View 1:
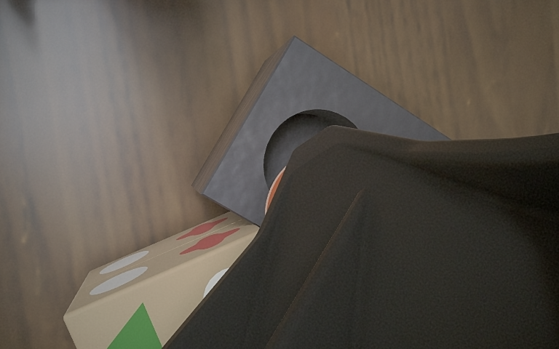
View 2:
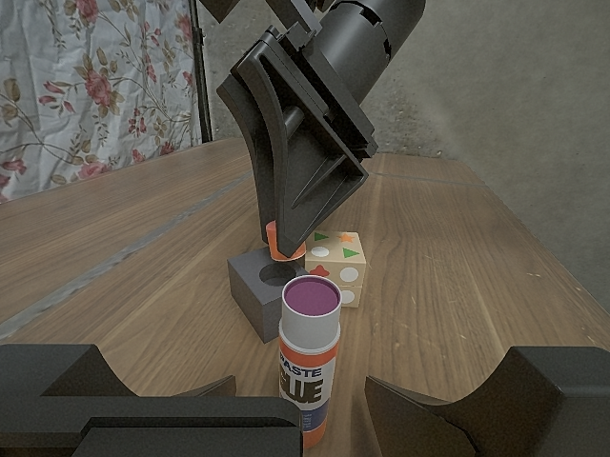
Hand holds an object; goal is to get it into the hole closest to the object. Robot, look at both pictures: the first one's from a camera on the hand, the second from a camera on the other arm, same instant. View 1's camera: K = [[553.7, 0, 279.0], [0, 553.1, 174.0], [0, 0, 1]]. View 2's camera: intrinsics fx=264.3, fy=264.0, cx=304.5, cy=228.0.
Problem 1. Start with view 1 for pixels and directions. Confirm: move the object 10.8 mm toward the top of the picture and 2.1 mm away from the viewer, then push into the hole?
No. Tilt the object's back end 2° toward the top of the picture and 14° toward the viewer, pivoting on its leading end. Then make that move, and push it straight in.
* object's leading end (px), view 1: (318,210)
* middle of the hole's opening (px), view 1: (318,165)
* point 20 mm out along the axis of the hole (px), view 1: (343,166)
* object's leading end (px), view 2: (288,253)
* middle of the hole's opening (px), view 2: (277,273)
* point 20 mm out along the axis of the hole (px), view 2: (277,252)
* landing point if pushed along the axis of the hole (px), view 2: (288,268)
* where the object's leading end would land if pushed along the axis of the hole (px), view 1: (302,204)
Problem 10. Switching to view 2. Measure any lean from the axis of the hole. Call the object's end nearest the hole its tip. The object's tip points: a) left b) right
b
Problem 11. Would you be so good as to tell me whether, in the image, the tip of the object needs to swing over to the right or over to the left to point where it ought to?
It needs to swing 10° over to the left.
